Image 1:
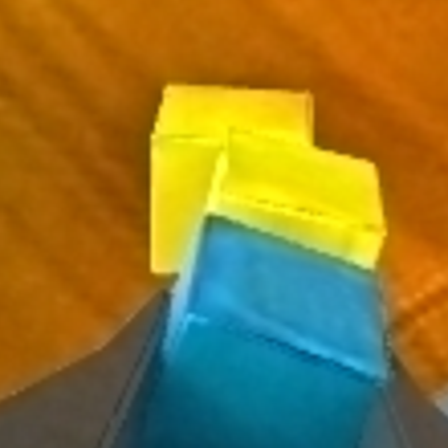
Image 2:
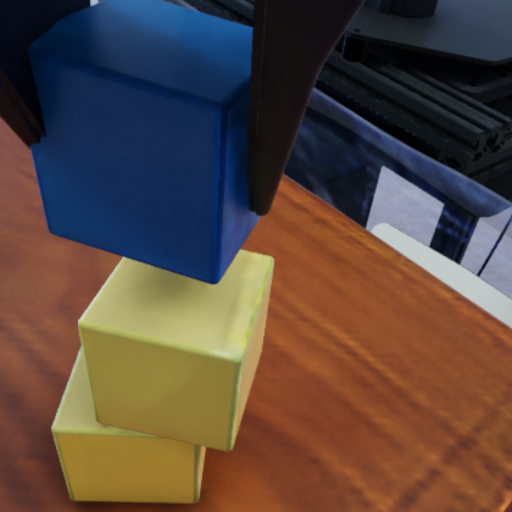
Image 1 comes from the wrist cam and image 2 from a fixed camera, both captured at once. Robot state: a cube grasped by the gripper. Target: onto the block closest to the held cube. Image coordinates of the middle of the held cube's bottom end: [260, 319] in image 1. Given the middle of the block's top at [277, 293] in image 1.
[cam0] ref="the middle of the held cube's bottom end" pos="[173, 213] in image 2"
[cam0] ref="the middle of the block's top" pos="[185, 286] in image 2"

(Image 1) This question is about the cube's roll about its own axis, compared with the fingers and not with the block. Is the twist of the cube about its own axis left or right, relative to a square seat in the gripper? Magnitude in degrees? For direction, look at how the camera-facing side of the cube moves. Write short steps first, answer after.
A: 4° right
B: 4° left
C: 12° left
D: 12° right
Across its leading end, its midline runs from [173, 288] to [346, 349]
Square in the fingers, that would run from [169, 304] to [352, 333]
So it's rolled about 12° right
Answer: D

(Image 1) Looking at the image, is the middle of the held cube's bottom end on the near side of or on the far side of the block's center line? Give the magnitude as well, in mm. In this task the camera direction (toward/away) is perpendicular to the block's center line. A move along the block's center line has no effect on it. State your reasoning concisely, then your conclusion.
Image 1: leading end at [260, 319], block at [277, 293]
Image 2: leading end at [173, 213], block at [185, 286]
Let g be the gap along the axis, d the offset away from image 1's camera, and s the offset to the right in image 1
s ≈ -2.4 mm
In image 1 it looks 4.1 mm out along the axis: 0.48 g + 0.88 d + 0.01 s = 4.1
In image 2 it looks 12.7 mm out along the axis: 0.75 g - 0.65 d - 0.08 s = 12.7
Solving: g = 14.1 mm, d = -3.0 mm
Answer: Near side, 3.0 mm

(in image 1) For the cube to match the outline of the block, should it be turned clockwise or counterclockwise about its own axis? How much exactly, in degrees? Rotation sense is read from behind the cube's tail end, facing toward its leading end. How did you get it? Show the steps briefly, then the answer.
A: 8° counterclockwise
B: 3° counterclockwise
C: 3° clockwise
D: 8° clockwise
Across its leading end, its midline runs from [173, 288] to [346, 349]
Matched to the block, that would run from [170, 299] to [350, 339]
So it's rolled about 8° clockwise
Answer: A

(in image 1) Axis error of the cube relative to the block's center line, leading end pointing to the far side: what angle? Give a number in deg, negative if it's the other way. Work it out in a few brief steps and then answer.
Leading end at [260, 319]
20 mm back along its center line: [254, 392]
If it were straight, that would be at [255, 390]
The difference has a component of 2.0 px to the far side
At about 5.94 px/mm, that's 2.0 / 5.94 = 0.3 mm
Its tail end leans asin(0.3 / 20) = 1° that way, so its leading end points to the near side
Answer: -1

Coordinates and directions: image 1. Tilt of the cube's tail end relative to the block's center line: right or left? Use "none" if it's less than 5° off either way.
none

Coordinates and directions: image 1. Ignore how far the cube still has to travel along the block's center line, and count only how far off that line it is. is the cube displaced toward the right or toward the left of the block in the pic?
toward the left

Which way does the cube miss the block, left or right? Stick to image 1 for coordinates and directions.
left
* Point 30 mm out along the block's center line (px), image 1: [272, 393]
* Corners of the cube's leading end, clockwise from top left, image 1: [205, 206], [385, 272], [309, 419], [143, 362]
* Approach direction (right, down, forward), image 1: [0.07, -0.52, 0.85]
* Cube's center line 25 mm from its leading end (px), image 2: [169, 70]
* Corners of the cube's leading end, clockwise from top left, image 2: [45, 235], [139, 154], [277, 196], [216, 288]
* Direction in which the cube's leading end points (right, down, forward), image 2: [-0.19, 0.70, 0.69]
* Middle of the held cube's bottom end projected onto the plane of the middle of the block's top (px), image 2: [174, 275]
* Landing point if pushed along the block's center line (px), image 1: [263, 276]
